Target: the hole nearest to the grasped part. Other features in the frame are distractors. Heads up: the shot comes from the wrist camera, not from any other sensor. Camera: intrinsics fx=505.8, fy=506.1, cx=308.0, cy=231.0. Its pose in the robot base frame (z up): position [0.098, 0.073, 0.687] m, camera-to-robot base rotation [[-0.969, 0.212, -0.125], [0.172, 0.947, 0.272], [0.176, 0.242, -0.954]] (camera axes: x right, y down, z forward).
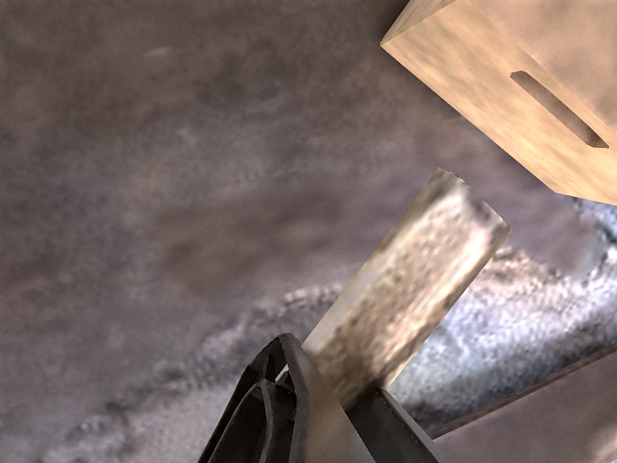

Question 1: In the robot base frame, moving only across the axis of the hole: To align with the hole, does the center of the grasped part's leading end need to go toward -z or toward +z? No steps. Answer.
+z
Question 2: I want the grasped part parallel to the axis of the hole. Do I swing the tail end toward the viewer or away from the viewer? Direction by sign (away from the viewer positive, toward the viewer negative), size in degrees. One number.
+1
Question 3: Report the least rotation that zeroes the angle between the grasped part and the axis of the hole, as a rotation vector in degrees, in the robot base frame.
[-1, 1, 1]
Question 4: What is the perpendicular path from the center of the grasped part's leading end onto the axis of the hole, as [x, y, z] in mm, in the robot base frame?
[-0.5, 0.5, 2.5]
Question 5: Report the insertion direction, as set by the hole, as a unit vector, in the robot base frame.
[-0.73, -0.68, 0.00]
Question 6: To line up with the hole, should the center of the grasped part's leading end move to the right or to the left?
Right
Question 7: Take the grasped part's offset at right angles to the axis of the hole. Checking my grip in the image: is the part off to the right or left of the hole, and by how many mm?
Left, 2 mm
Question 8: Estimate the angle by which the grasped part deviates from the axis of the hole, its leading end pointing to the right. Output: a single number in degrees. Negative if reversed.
0
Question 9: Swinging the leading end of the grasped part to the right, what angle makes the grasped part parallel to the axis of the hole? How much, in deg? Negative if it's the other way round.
0
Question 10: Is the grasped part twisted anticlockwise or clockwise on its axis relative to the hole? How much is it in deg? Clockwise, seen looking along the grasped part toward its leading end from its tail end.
Clockwise, 20°
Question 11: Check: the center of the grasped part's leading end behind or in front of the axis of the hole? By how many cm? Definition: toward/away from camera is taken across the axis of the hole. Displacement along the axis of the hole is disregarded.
Behind, 0.2 cm
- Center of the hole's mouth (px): (559, 110)
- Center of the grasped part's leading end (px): (478, 200)
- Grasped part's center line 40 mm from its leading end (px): (352, 360)
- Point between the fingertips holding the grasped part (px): (315, 375)
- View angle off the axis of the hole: 70°
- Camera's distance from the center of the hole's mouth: 10.7 cm
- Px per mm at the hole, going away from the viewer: 2.1
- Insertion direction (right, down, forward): [0.59, -0.80, -0.09]
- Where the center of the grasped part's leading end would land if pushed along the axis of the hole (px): (548, 108)
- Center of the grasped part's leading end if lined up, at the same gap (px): (487, 204)
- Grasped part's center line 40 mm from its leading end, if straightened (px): (354, 361)
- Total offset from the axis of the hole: 0.3 cm
